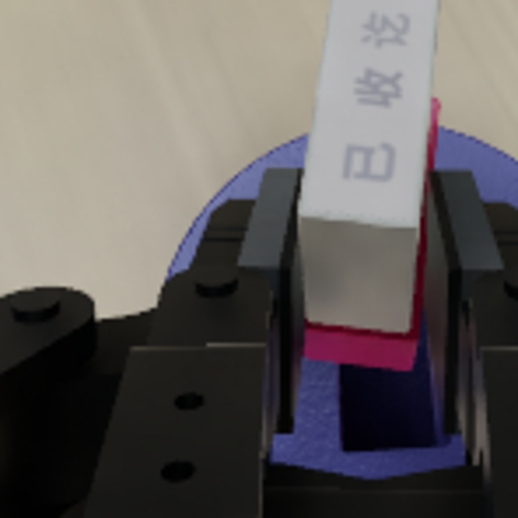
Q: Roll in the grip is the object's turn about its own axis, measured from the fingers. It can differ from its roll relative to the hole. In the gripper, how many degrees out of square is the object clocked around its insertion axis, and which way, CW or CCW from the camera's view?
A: 6° CW
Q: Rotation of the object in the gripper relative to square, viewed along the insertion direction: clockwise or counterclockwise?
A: Clockwise
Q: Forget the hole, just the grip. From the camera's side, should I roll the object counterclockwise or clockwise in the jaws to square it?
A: counterclockwise
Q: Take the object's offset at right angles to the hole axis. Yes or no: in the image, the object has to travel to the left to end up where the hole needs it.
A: No
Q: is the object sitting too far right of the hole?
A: no
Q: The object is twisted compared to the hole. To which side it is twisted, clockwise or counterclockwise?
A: Clockwise
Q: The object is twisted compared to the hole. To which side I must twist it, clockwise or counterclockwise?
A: Counterclockwise
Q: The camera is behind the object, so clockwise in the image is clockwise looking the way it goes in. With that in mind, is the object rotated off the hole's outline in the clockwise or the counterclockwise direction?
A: It's rotated off in the clockwise direction.
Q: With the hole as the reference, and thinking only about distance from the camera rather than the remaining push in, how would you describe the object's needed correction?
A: Closer to the camera
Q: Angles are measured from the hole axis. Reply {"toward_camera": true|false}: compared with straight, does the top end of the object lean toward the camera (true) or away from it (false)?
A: {"toward_camera": true}
